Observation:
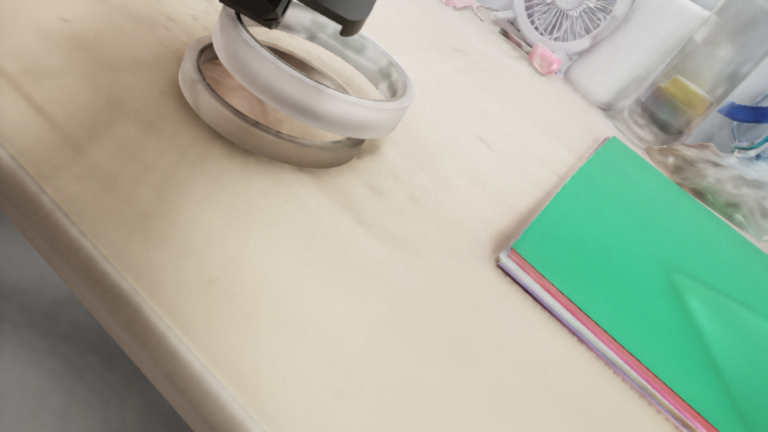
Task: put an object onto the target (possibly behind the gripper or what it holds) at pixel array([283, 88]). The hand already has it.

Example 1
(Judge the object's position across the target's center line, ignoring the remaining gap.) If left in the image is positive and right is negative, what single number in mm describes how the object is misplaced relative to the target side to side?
-8.9 mm

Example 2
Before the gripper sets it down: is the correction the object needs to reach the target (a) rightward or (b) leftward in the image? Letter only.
b

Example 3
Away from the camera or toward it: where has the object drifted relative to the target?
Away from it
